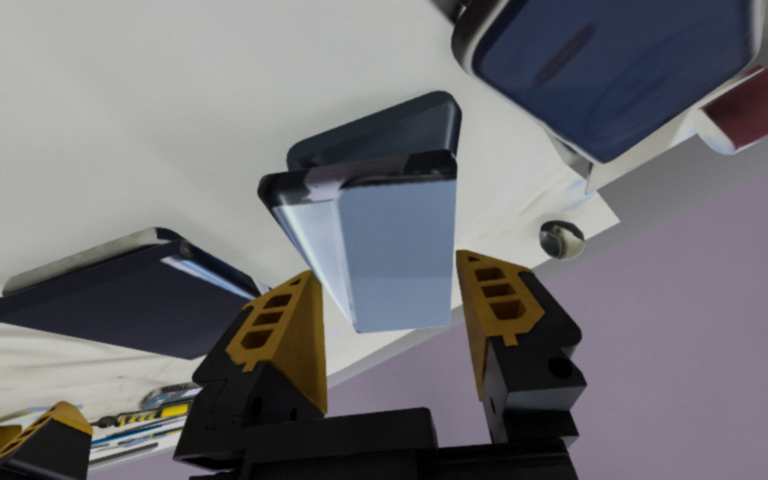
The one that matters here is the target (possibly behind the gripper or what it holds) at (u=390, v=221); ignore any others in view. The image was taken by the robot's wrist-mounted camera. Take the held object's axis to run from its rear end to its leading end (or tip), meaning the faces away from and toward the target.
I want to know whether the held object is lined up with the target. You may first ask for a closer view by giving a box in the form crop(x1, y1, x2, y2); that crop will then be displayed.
crop(150, 0, 580, 430)
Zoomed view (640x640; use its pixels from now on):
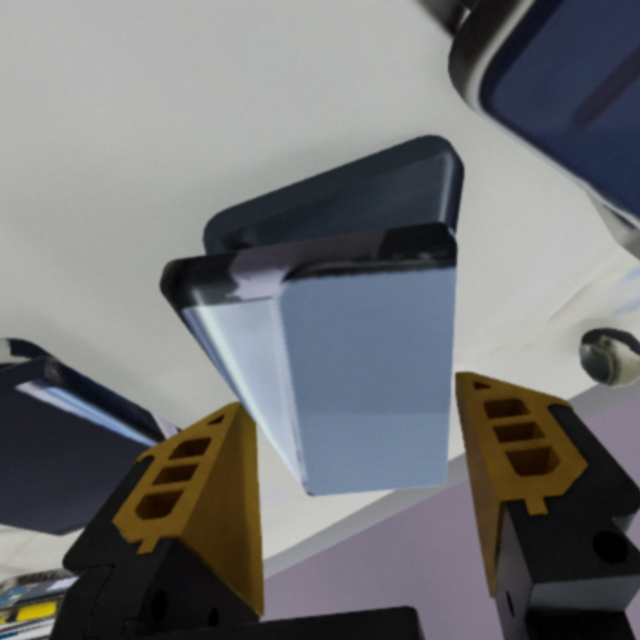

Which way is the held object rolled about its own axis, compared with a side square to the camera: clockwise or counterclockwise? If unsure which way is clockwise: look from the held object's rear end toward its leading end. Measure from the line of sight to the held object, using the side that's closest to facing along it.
Counterclockwise

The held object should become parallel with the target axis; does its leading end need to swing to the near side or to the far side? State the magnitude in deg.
Near side, 13°

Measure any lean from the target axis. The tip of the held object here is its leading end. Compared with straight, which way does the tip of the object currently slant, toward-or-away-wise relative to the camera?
Away from the camera

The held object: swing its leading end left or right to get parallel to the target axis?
Left

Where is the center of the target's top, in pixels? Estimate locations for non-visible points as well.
(357,329)

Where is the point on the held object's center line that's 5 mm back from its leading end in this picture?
(345,407)

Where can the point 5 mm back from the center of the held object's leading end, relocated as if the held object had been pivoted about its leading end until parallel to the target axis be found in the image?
(349,407)

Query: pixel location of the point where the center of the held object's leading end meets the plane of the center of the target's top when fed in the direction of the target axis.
(325,340)
